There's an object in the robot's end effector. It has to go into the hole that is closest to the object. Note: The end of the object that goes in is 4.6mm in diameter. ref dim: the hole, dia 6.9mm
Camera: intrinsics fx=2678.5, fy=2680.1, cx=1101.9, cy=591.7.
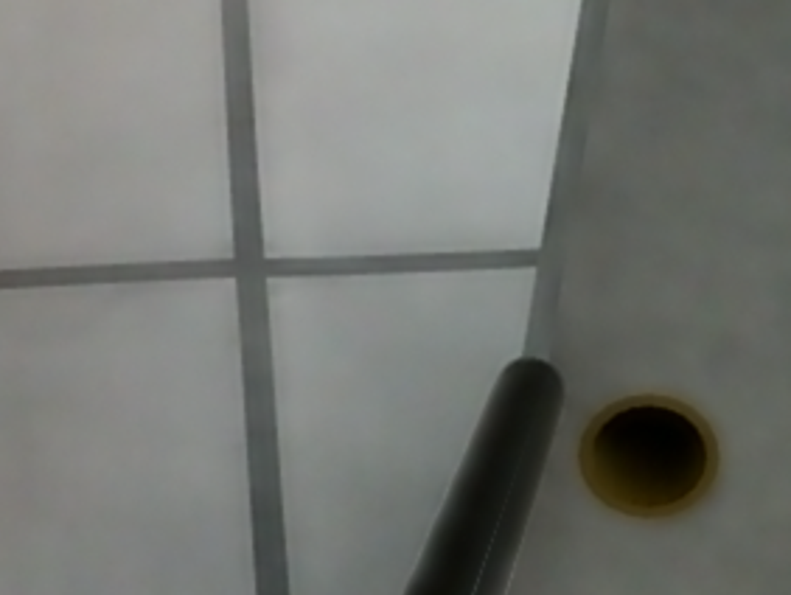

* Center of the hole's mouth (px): [649, 457]
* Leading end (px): [533, 382]
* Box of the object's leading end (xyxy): [496, 350, 569, 415]
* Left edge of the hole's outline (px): [590, 455]
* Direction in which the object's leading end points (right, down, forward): [-0.03, -0.48, 0.87]
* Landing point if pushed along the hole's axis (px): [536, 340]
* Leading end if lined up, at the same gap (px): [649, 501]
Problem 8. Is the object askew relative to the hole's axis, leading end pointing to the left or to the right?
Right
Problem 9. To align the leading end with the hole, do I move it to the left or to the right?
Right
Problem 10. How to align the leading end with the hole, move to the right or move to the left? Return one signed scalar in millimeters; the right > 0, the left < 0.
+6.8
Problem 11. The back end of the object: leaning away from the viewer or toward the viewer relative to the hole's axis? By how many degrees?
Toward, 0.5 degrees
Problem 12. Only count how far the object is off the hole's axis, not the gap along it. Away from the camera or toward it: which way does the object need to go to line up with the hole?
away
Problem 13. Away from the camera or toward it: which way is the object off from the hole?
toward
